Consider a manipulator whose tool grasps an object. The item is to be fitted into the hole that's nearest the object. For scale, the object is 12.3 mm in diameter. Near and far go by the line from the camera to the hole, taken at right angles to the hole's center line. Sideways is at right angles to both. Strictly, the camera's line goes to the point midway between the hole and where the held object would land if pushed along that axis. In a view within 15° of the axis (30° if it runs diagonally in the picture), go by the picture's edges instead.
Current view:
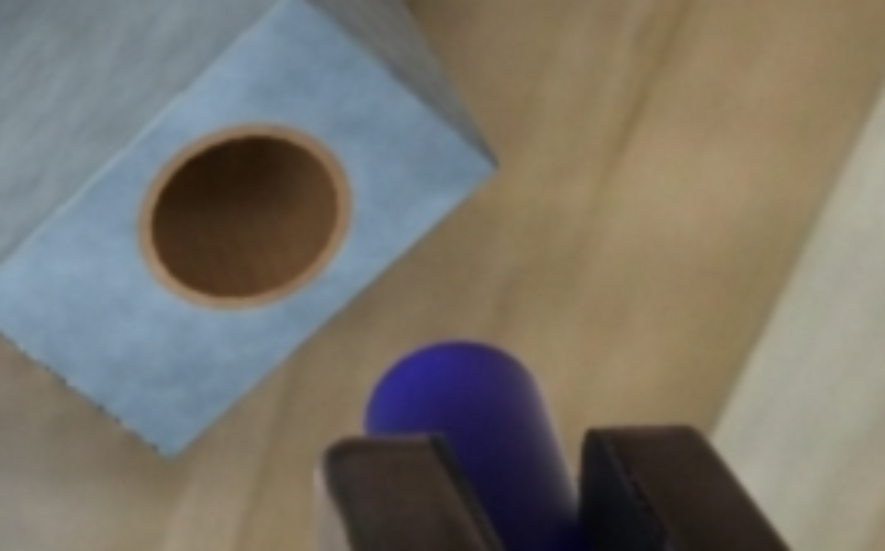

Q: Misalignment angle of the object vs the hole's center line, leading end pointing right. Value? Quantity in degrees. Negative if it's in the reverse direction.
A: 5
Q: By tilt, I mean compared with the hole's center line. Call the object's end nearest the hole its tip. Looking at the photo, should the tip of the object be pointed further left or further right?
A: It should be pointed further left.
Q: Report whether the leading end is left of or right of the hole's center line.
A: right
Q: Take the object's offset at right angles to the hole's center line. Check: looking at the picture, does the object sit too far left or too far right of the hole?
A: Too far right
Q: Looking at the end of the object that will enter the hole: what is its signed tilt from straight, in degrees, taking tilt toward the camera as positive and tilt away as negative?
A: -9°
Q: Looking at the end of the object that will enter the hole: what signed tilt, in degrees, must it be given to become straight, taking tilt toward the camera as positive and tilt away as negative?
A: 9°
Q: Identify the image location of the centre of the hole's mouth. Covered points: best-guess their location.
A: x=244, y=218
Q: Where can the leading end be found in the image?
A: x=453, y=416
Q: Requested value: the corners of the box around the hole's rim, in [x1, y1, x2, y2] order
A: [152, 136, 337, 298]
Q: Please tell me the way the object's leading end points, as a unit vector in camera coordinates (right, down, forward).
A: [0.02, -0.44, 0.90]
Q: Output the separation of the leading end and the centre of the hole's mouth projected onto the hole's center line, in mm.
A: 31.2 mm
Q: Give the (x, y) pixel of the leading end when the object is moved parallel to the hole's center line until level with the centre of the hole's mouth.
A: x=339, y=182
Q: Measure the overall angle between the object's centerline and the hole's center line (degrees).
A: 10°
